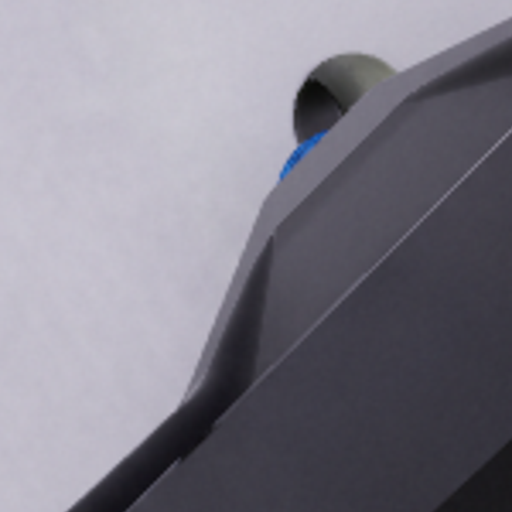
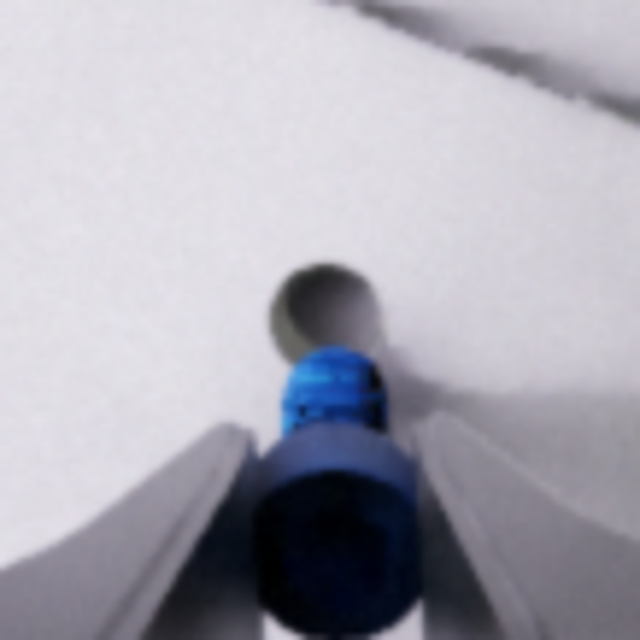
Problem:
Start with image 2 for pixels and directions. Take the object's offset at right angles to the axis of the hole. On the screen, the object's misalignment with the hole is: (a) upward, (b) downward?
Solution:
(b) downward
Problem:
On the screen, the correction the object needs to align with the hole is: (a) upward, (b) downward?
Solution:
(a) upward
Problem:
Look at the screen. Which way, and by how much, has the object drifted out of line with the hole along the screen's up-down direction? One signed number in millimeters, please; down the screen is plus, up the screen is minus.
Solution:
+5 mm
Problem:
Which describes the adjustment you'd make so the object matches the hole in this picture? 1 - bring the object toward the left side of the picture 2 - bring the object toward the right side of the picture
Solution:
1
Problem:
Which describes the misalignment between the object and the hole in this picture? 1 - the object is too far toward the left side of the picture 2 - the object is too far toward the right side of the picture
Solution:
2
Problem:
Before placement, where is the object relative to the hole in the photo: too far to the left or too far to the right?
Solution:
It's too far to the right.
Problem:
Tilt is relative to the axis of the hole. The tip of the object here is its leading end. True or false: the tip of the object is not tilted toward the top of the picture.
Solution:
False
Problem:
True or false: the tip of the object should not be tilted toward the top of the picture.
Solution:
True
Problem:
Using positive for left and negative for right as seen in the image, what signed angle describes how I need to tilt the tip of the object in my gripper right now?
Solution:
-3°
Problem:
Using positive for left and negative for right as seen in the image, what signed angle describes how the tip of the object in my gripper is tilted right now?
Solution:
3°
